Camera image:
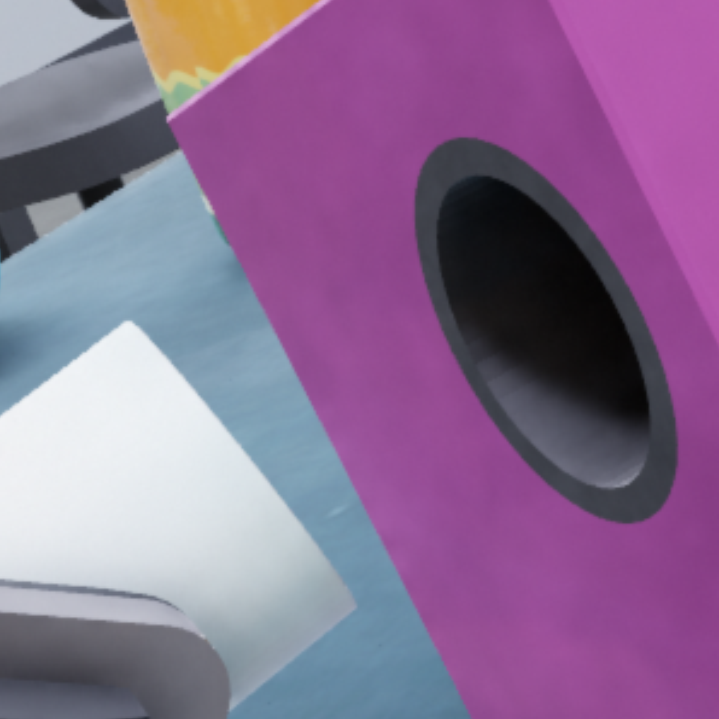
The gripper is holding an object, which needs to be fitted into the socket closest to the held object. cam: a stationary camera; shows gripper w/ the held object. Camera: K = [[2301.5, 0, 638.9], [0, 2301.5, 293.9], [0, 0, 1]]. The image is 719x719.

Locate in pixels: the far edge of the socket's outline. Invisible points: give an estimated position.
(476, 367)

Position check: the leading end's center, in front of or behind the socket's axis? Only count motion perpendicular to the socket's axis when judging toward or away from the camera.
in front

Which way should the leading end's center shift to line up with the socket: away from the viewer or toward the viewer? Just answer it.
away

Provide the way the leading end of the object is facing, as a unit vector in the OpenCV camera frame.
[0.76, -0.61, 0.22]

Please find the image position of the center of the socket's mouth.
(539, 334)

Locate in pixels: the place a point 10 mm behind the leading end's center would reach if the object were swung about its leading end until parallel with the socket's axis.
(115, 533)

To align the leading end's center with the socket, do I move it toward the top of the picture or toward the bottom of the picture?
down

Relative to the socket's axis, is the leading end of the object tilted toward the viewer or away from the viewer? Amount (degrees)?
toward, 15°

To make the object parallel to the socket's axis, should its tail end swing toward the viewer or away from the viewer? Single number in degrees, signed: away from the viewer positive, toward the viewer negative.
-15

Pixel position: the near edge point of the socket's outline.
(610, 296)

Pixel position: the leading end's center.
(243, 463)

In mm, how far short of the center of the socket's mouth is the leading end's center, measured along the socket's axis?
25.4 mm

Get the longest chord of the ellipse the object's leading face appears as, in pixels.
366 px

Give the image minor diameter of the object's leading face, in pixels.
16 px
